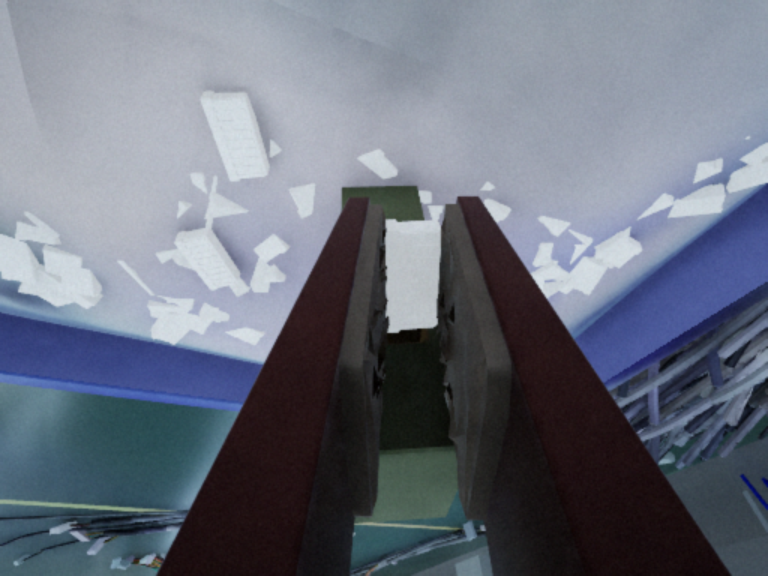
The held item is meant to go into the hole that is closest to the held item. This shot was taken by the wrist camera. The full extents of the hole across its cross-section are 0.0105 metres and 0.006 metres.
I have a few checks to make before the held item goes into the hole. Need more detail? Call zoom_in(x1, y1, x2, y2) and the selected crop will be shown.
zoom_in(330, 190, 500, 360)
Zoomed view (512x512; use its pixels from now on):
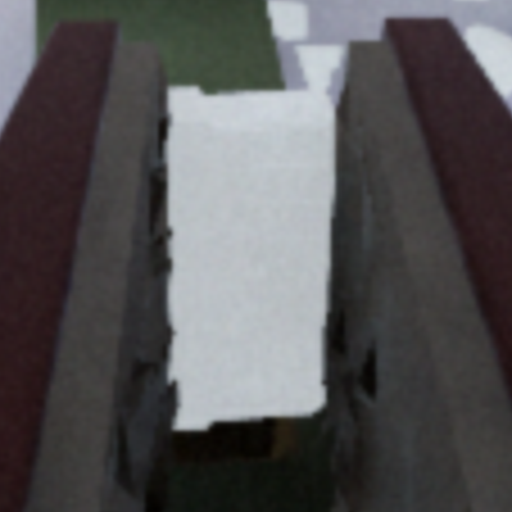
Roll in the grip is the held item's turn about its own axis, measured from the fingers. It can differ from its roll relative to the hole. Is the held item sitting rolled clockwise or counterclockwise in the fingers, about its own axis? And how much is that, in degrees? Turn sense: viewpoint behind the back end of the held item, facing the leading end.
7° counterclockwise
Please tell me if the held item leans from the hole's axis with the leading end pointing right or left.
right
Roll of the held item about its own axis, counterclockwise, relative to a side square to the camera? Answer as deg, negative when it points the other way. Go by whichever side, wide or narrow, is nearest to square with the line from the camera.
9
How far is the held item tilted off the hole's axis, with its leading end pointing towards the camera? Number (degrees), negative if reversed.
15
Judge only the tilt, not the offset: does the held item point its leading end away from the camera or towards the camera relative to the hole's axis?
towards
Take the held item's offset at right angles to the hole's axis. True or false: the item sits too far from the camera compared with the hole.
True
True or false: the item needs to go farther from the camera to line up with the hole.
False
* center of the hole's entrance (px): [205, 422]
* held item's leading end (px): [244, 403]
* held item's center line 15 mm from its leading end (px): [247, 190]
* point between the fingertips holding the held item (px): [249, 220]
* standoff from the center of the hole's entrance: 1.2 mm
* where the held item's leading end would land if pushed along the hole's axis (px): [243, 415]
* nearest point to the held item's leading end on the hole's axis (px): [206, 410]
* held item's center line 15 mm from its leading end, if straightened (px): [262, 230]
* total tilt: 15°
